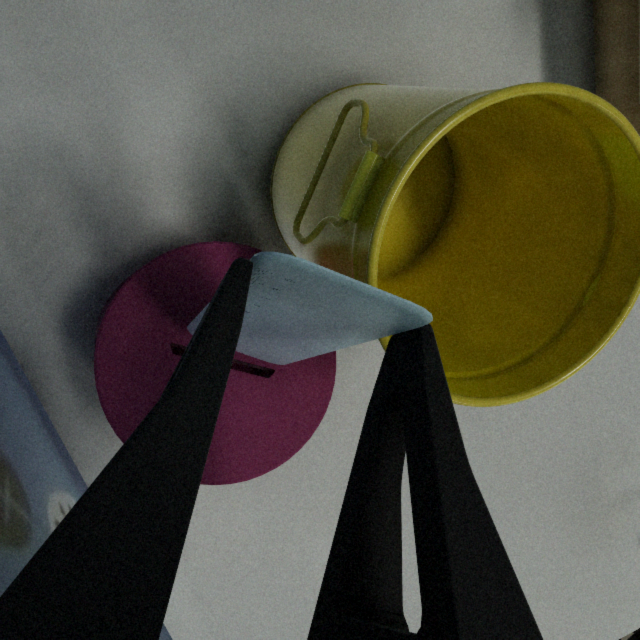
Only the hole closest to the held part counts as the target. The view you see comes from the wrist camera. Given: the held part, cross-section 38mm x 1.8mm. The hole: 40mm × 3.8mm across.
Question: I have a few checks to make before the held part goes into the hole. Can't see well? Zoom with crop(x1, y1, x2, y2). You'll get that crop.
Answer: crop(50, 200, 370, 520)
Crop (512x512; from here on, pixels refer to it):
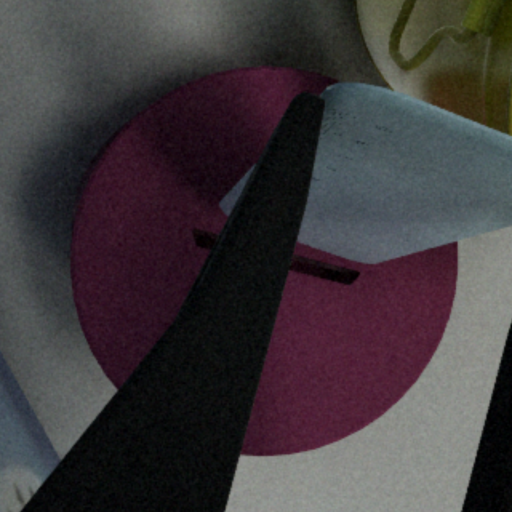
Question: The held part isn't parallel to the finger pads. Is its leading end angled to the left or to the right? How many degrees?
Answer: 0°
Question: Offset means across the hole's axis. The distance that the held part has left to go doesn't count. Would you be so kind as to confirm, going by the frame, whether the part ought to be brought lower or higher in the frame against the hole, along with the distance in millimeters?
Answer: Lower, 4 mm
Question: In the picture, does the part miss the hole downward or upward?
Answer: It misses upward in the picture.
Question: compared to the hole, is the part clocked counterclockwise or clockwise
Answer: clockwise
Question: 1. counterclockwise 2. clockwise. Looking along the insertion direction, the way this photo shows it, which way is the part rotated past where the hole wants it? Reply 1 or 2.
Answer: 2
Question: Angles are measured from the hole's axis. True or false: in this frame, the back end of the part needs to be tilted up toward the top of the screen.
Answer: False
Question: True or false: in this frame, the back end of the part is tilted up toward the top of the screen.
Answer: True
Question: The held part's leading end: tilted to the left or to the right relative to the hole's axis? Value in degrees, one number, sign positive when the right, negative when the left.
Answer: +1
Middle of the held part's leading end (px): (295, 238)
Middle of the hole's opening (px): (276, 258)
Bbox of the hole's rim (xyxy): [188, 227, 359, 287]
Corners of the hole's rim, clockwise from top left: (193, 227), (359, 271), (355, 287), (188, 244)
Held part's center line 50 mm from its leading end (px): (348, 211)
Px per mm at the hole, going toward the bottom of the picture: 4.3
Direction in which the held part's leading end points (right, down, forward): [-0.32, 0.14, 0.94]
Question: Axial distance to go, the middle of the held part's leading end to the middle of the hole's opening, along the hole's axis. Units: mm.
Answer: Hard to tell when looking along the axis: probably 0 to 12 mm. A side view would help.
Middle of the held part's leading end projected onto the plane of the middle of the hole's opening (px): (289, 239)
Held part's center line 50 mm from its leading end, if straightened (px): (351, 229)
